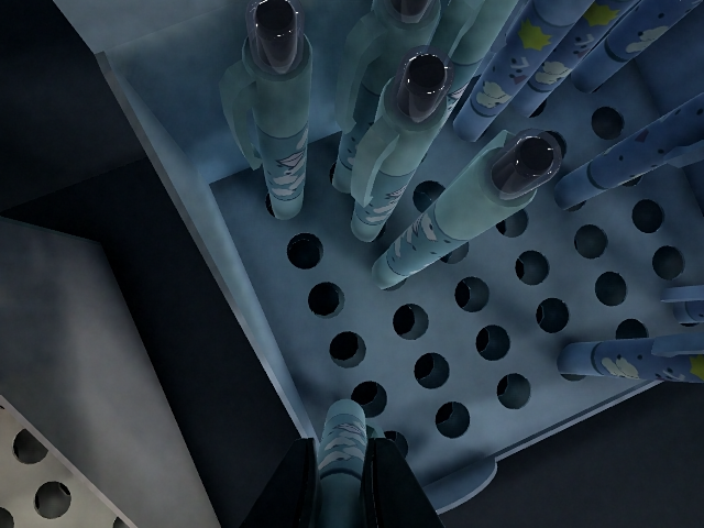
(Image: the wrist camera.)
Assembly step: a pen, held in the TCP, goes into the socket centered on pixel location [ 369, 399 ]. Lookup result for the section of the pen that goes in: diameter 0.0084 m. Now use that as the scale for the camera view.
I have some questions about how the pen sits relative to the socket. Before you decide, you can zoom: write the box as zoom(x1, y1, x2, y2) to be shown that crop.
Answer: zoom(280, 340, 440, 500)
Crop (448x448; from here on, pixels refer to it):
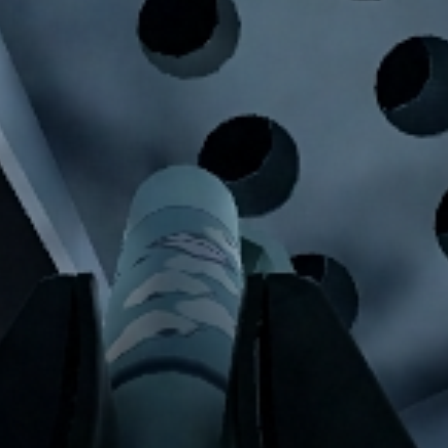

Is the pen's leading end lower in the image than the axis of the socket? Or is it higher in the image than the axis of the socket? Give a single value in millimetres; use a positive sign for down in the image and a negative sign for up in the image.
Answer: 3.3

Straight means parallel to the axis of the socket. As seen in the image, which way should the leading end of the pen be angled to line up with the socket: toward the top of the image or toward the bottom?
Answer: top

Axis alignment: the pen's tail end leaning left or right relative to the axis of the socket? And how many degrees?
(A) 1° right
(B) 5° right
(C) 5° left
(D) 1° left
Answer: C

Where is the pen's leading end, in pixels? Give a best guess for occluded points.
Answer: [184, 198]

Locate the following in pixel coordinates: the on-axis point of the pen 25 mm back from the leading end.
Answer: [181, 242]

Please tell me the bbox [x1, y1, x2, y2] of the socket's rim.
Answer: [197, 114, 299, 217]

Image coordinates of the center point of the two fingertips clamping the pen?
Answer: [162, 374]

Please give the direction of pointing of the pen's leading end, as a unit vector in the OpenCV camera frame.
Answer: [0.00, 0.07, 1.00]

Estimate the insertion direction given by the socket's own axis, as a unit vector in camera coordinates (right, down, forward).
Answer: [-0.08, 0.04, 1.00]

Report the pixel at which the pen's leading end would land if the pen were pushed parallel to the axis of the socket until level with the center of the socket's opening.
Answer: [183, 196]
